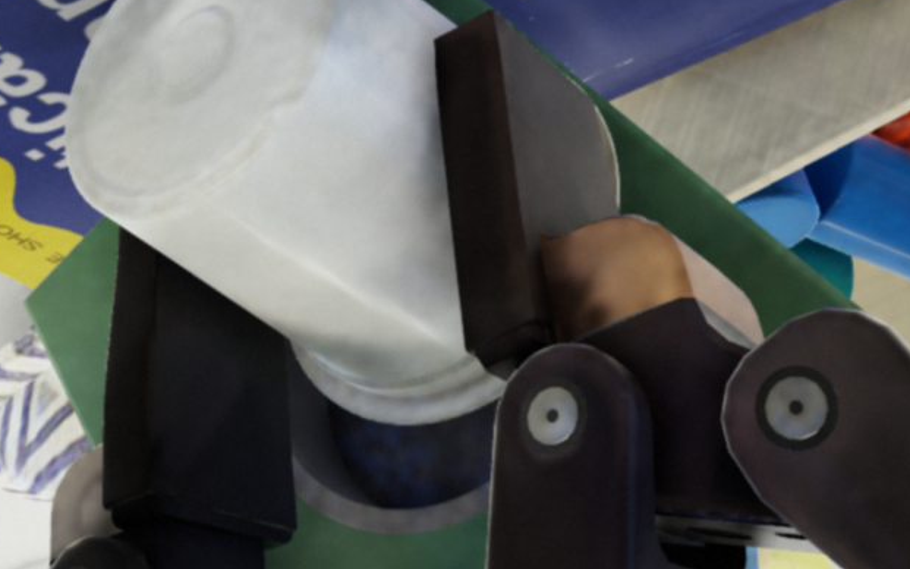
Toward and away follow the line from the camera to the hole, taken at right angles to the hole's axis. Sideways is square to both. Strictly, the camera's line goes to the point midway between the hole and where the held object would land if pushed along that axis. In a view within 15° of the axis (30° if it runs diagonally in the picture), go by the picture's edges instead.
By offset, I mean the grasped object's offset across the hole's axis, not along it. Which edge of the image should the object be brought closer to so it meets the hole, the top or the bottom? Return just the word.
bottom
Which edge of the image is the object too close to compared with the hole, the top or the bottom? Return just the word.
top
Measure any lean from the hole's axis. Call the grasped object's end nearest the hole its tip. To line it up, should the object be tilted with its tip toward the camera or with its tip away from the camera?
Tilt it 4° with its tip away from the camera.
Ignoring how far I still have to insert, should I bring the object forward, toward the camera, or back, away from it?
I should bring it back.
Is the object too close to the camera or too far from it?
Too close
